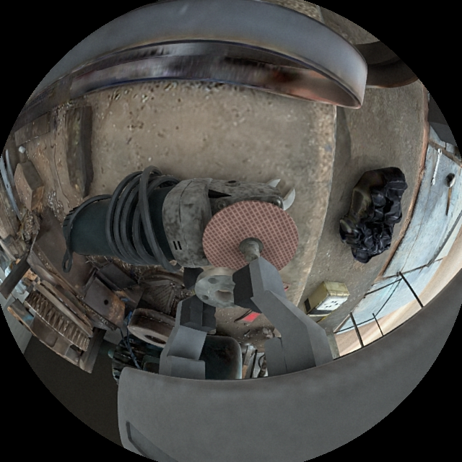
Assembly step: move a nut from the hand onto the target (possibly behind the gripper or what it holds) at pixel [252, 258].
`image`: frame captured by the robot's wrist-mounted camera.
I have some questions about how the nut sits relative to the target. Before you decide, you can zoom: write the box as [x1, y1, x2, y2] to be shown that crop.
[150, 230, 260, 340]
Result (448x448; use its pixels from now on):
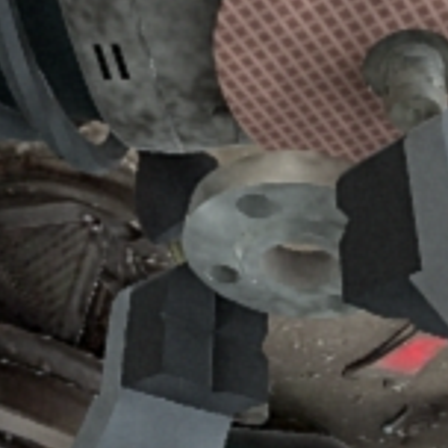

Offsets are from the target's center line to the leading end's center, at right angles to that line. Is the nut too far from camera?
Yes

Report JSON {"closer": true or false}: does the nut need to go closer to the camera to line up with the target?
{"closer": true}

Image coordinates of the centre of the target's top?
[415, 115]

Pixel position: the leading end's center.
[302, 229]

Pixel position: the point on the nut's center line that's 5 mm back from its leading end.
[299, 260]

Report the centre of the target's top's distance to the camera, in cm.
10.0 cm

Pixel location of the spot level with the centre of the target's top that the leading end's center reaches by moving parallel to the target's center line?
[312, 131]

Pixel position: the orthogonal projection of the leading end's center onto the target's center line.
[422, 214]

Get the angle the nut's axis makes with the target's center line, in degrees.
1°
